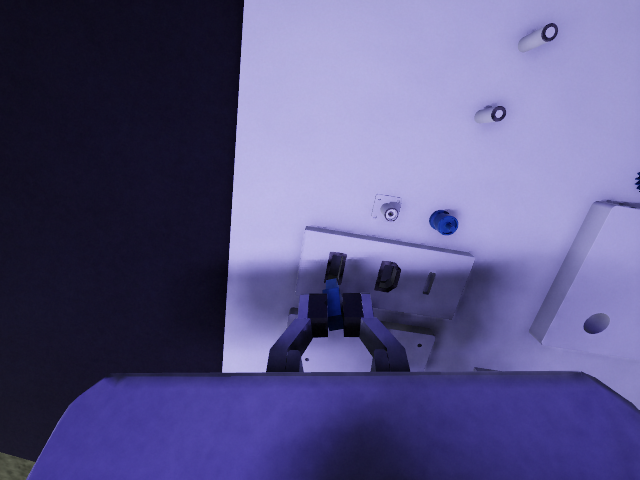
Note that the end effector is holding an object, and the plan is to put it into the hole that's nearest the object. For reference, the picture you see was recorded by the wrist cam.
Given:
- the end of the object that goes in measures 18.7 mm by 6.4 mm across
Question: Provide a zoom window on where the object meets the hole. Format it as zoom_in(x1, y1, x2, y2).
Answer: zoom_in(290, 230, 390, 330)
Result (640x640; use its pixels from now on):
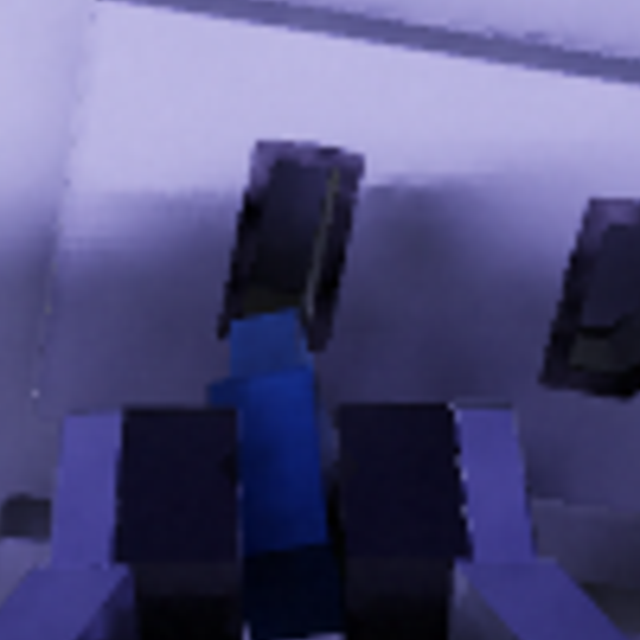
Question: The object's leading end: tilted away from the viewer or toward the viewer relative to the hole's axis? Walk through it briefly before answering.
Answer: If it were straight, the object would be seen about 30° from end-on
It's seen about 37° from end-on
Its tail end leans 37 - 30 = 7° away from the viewer, so its leading end points toward the viewer
Answer: Toward
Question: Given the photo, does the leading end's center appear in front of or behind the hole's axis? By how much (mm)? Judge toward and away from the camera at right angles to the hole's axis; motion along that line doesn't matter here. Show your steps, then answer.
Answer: Leading end at (286, 394), hole at (290, 247)
Gap along the axis ≈ 23.8 mm
Pushed straight in, it lands at (280, 281)
Its miss has a component of 34.1 px away from the viewer
Scale that way ≈ 8.43 px/mm
Offset = 34.1 / 8.43 = 4.0 mm
Answer: 4.0 mm behind
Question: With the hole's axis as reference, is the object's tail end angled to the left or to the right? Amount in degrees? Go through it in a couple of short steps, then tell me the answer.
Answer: Leading end at (286, 394)
20 mm back along its center line: (289, 537)
If it were straight, that would be at (293, 514)
The difference has a component of 5.7 px to the left
At about 11.78 px/mm, that's 5.7 / 11.78 = 0.5 mm
Its tail end leans asin(0.5 / 20) = 1° that way, so its leading end points to the right
Answer: 1° left
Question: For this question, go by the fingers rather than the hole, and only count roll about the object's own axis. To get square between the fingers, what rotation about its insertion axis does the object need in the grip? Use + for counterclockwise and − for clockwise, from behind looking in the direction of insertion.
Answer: -13°
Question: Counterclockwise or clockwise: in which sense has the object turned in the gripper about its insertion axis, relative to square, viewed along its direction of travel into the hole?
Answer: Counterclockwise
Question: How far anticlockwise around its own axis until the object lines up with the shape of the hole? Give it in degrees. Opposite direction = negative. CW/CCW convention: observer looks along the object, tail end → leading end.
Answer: -24
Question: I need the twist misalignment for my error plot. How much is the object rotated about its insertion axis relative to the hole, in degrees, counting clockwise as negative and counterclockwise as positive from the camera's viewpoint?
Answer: 24°
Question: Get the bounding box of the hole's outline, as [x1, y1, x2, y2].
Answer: [240, 158, 342, 332]
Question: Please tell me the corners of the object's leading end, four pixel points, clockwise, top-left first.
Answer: (229, 321), (296, 308), (341, 464), (277, 476)
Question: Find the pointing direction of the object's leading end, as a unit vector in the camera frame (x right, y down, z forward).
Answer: [0.04, -0.45, 0.89]
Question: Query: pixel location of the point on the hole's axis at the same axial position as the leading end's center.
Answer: (298, 355)
